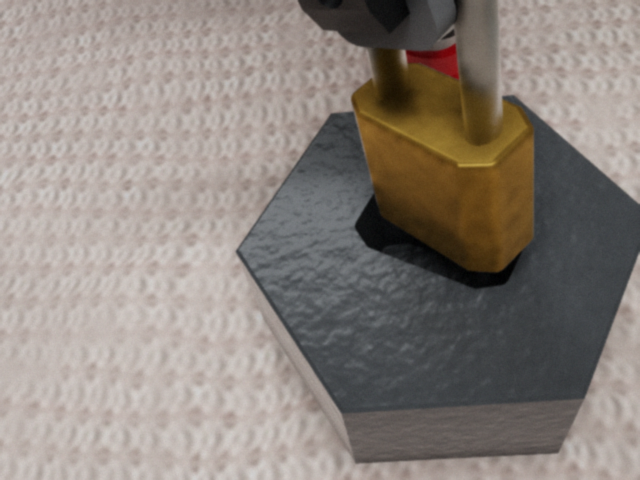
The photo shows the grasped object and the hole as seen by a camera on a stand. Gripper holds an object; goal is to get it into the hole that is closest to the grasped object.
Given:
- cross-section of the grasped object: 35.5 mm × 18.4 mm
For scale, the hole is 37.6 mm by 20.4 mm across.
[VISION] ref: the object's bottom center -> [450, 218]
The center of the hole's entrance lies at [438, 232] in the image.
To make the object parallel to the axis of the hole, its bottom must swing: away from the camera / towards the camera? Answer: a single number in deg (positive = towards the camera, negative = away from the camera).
-5

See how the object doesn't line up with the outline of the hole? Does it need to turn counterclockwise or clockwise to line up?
counterclockwise

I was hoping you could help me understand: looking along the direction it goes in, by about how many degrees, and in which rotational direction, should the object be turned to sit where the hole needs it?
17° counterclockwise

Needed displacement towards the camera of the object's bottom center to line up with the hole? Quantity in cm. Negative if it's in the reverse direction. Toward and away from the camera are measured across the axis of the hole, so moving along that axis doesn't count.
-0.15

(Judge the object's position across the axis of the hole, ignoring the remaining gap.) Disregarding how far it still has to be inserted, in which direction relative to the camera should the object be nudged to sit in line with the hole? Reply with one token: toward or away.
away

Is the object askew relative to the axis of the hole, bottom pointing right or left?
right

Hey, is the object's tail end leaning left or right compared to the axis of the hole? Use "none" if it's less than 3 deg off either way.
left
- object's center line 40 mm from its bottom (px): [431, 72]
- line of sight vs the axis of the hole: 34 deg
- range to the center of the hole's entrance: 16.7 cm
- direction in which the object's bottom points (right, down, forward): [0.22, 0.62, 0.75]
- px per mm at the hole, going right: 4.4
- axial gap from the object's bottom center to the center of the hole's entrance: 0.81 cm
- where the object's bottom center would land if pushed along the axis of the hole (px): [450, 238]
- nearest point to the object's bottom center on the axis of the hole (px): [438, 212]
